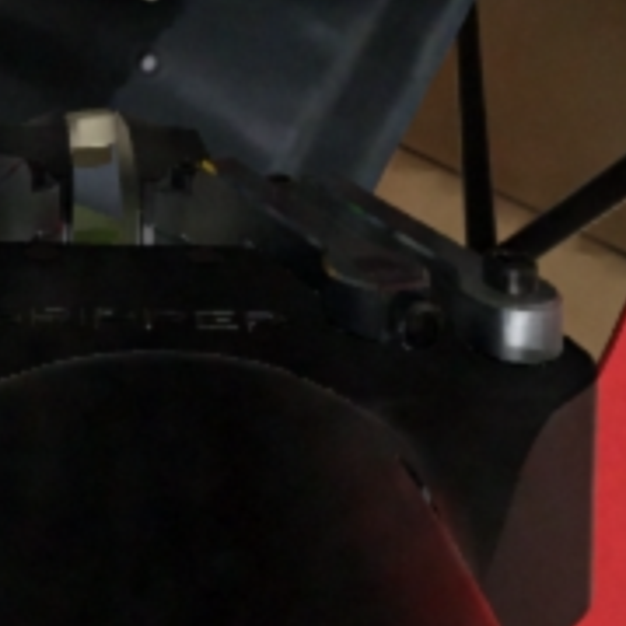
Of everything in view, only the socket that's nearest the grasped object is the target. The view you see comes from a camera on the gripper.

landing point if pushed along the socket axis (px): (100, 226)
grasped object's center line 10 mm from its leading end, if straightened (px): (86, 114)
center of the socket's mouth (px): (88, 238)
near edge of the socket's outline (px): (89, 247)
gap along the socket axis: 0.012 m
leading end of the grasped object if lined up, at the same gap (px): (79, 173)
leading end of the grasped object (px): (92, 164)
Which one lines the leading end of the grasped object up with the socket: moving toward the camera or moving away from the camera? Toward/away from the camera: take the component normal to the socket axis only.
toward
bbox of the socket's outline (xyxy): [54, 228, 122, 248]
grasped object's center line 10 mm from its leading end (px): (86, 114)
